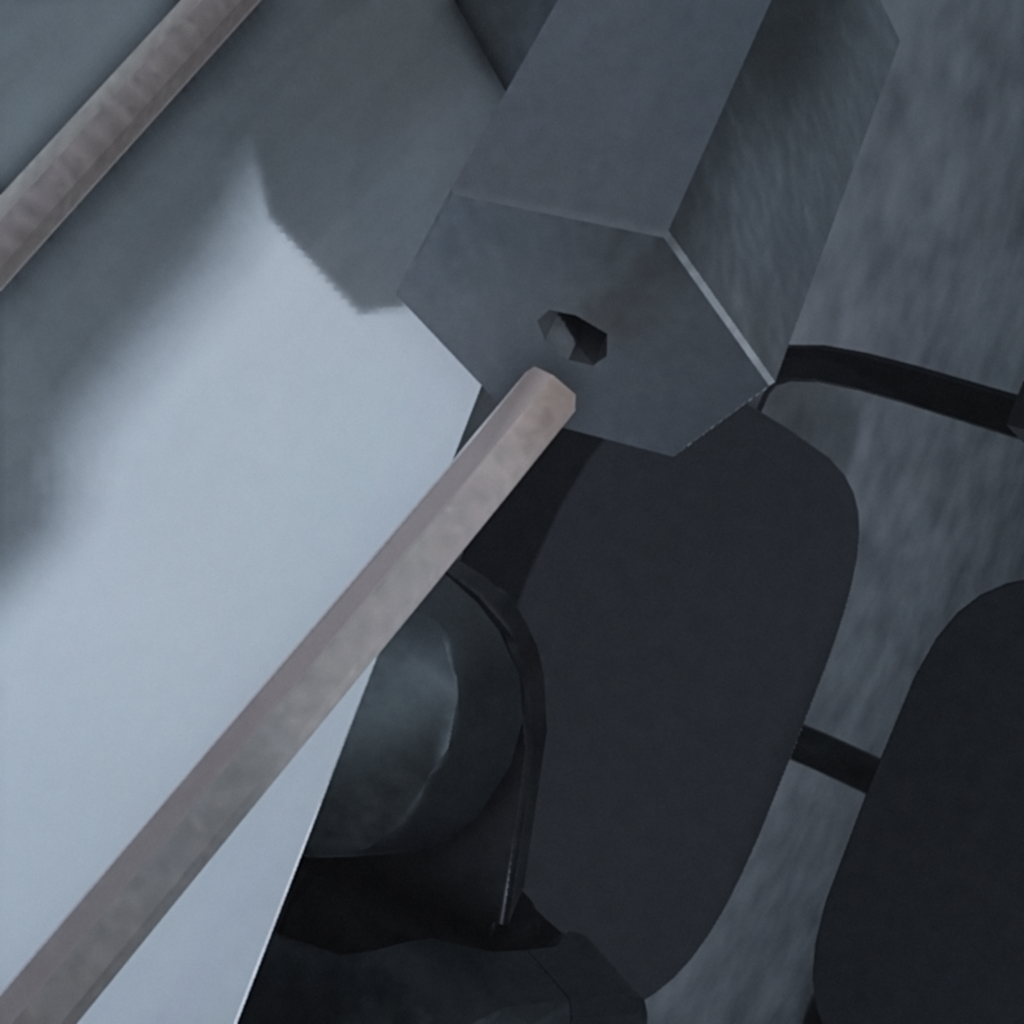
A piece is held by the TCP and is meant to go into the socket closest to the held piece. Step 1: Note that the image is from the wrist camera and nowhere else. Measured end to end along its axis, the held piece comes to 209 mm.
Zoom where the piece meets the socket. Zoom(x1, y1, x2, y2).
zoom(380, 210, 770, 600)
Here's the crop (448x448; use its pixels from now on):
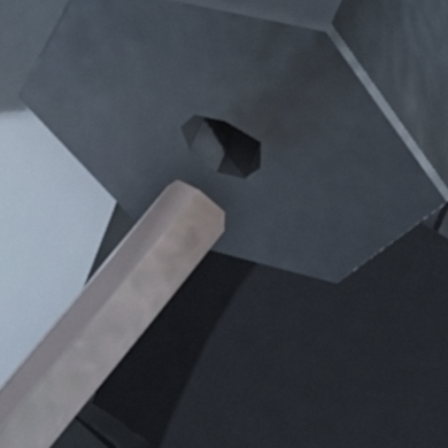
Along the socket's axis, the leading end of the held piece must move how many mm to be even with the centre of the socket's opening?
7 mm
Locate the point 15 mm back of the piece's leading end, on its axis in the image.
(100, 324)
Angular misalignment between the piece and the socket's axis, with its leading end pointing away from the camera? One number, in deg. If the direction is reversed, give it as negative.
-3
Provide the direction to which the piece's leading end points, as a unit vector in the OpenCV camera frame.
[0.58, -0.73, 0.36]
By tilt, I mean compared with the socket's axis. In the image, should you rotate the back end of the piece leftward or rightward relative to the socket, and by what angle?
Rightward, 13°
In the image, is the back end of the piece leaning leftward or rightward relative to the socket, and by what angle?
Leftward, 13°
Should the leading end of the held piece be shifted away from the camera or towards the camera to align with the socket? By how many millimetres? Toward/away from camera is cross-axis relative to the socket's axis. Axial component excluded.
1 mm towards
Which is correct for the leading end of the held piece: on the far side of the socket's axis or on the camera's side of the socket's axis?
Far side
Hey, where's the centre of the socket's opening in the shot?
(222, 147)
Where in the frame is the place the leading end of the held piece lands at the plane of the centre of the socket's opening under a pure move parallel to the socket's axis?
(222, 152)
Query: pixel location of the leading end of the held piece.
(196, 207)
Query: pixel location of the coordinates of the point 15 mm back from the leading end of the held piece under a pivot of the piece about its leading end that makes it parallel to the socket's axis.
(134, 341)
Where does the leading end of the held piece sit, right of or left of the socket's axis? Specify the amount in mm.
0 mm
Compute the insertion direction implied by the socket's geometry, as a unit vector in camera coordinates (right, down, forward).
[0.38, -0.83, 0.42]
